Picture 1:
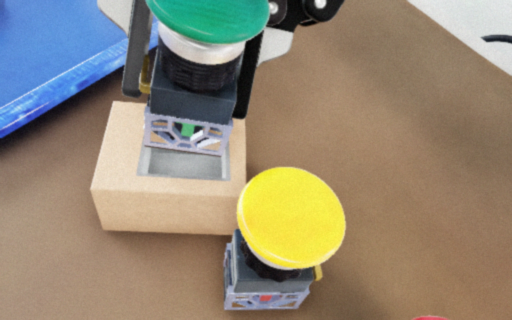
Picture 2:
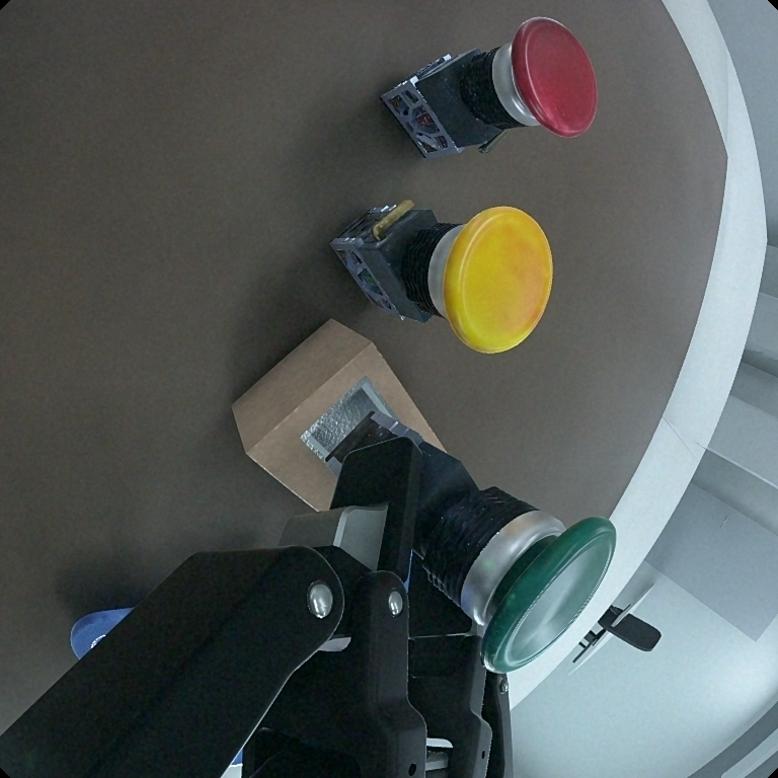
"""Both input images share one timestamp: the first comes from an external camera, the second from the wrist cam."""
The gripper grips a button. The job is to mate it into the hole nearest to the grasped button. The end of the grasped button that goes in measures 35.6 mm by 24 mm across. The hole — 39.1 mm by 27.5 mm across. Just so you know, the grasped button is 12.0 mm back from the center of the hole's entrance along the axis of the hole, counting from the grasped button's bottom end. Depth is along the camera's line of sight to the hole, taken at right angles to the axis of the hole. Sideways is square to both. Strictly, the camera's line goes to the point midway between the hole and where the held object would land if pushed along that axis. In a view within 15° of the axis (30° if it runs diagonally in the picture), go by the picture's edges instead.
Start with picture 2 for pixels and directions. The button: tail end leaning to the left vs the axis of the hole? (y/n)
no
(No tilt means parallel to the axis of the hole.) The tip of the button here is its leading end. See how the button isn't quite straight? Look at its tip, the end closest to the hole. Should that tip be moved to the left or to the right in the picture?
Right
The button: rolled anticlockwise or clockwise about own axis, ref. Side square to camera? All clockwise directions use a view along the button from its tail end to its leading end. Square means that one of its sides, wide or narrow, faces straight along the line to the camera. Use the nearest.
clockwise
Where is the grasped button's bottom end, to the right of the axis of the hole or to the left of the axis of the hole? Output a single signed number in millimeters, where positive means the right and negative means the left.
-2.3
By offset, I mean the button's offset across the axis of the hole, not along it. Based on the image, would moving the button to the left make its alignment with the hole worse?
Yes
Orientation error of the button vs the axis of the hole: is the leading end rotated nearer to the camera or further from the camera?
further
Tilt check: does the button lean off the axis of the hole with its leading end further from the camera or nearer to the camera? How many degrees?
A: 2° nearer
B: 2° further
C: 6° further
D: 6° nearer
C
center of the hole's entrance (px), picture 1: [186, 152]
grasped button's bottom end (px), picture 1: [185, 133]
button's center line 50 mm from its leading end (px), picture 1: [200, 54]
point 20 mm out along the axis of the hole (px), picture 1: [187, 125]
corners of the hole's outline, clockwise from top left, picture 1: [149, 128], [226, 134], [225, 178], [141, 173]
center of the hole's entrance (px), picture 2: [364, 443]
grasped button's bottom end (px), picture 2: [376, 465]
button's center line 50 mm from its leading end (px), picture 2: [474, 544]
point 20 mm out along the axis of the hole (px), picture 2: [391, 472]
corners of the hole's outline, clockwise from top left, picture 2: [304, 436], [366, 382], [415, 447], [364, 494]
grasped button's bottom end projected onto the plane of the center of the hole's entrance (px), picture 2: [361, 448]
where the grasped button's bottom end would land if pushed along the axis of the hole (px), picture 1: [185, 149]
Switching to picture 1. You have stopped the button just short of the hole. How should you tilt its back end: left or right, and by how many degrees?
Left, 6°
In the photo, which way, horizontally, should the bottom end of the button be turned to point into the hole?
Right
